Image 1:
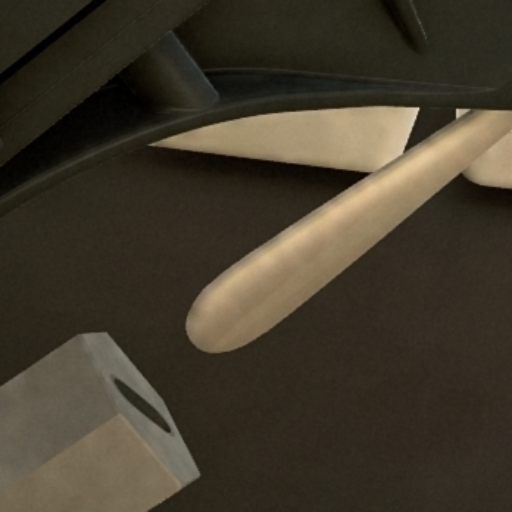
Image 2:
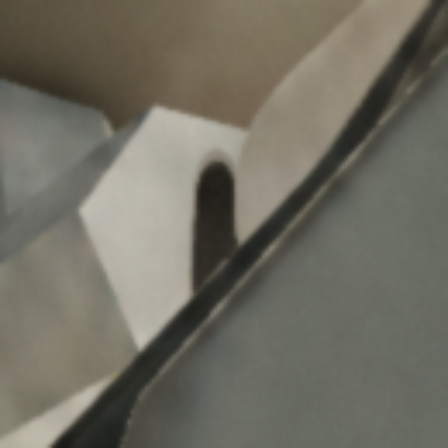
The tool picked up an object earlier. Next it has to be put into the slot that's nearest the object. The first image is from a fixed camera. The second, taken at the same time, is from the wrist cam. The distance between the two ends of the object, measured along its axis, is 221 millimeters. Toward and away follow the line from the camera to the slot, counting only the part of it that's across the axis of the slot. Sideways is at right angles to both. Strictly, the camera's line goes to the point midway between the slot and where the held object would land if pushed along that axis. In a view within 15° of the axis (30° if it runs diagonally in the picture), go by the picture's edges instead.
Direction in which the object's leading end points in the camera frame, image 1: [-0.80, 0.59, -0.07]
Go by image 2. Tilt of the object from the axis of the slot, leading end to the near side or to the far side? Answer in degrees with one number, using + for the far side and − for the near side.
+2
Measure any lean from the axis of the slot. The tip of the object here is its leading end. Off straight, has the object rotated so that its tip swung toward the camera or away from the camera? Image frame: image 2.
Away from the camera
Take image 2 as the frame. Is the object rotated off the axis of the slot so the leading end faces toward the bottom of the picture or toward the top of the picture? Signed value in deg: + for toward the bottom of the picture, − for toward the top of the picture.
+8
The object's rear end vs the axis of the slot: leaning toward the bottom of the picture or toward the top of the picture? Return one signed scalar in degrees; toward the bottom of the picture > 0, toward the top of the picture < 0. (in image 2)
-8
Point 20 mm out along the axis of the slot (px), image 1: (232,346)
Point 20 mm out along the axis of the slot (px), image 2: (302,186)
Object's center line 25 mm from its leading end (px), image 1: (301,261)
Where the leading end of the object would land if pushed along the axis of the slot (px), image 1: (129,384)
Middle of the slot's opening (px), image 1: (143,406)
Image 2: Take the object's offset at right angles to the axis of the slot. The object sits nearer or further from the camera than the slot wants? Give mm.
Nearer, 4.7 mm.
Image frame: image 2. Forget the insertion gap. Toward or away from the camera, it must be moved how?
Away from the camera
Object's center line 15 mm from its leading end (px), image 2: (298,154)
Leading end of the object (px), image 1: (191,342)
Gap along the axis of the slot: 14.0 mm
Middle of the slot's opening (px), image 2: (215,241)
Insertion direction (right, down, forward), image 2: [-0.59, 0.43, 0.68]
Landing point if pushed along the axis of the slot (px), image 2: (183,250)
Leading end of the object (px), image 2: (243,212)
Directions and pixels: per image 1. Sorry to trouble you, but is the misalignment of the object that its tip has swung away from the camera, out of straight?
No
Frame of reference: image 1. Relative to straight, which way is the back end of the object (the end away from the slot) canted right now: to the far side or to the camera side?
Far side
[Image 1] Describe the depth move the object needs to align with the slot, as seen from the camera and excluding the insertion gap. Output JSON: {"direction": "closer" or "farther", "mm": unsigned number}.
{"direction": "closer", "mm": 0.7}
